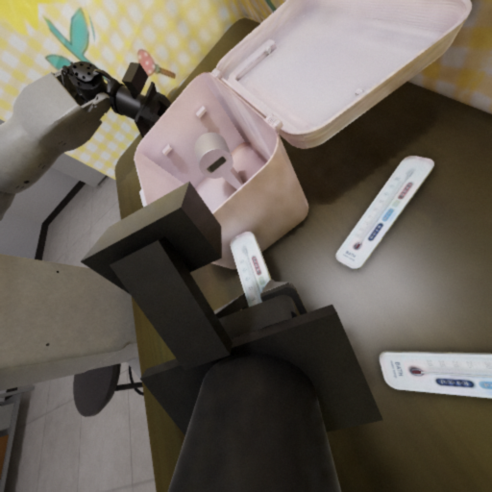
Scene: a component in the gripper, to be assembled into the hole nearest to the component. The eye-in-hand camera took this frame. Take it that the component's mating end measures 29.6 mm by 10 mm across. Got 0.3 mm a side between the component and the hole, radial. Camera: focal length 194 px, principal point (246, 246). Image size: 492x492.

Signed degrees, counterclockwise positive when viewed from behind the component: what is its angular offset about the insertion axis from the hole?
-10
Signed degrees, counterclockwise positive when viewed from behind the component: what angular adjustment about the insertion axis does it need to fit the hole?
+10
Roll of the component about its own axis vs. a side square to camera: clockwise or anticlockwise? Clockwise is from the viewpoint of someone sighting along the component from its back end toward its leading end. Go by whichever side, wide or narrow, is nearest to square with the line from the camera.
Anticlockwise
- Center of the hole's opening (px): (216, 164)
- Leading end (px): (241, 235)
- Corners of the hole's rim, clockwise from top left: (206, 169), (222, 155), (227, 160), (211, 173)
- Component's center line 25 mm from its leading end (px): (247, 254)
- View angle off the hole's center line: 39°
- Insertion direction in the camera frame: [-0.29, -0.84, 0.46]
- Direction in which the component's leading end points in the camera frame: [-0.29, -0.85, 0.43]
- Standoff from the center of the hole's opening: 122.8 mm
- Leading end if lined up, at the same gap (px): (240, 234)
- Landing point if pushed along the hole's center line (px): (217, 166)
